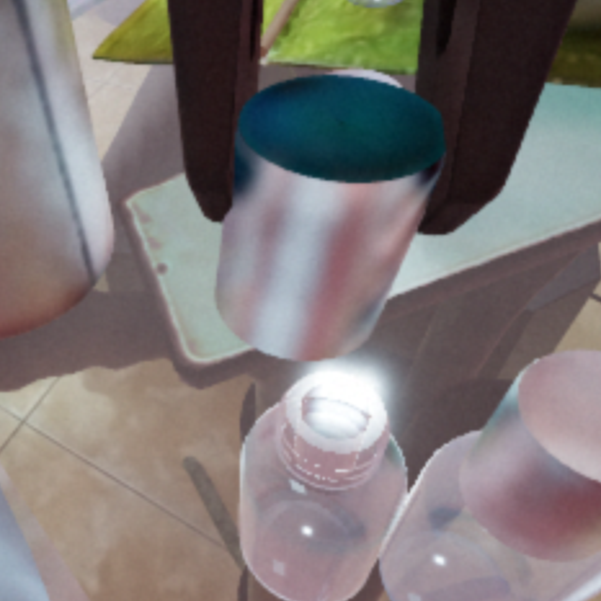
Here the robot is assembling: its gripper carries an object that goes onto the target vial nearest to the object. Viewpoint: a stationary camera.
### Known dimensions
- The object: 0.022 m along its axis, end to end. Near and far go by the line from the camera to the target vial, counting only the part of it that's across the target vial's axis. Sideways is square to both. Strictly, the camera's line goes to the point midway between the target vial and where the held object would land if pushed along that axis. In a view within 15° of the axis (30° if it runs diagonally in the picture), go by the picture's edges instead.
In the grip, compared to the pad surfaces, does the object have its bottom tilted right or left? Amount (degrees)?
left, 5°
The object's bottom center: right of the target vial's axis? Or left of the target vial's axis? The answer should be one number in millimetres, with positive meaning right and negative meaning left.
-6.4
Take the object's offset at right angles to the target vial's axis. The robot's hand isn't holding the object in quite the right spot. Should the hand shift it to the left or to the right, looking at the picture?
It should shift it to the right.
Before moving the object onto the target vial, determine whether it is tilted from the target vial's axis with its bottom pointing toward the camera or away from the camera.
toward
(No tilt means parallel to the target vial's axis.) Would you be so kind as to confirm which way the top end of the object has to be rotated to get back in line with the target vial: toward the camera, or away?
Toward
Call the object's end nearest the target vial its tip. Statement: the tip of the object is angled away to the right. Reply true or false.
false
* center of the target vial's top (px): [334, 410]
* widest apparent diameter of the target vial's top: 105 px
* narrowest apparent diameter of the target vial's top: 82 px
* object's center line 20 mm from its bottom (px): [335, 141]
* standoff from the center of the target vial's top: 22.1 mm
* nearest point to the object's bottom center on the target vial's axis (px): [359, 305]
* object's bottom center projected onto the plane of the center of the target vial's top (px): [282, 403]
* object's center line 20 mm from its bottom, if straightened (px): [310, 151]
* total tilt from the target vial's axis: 7°
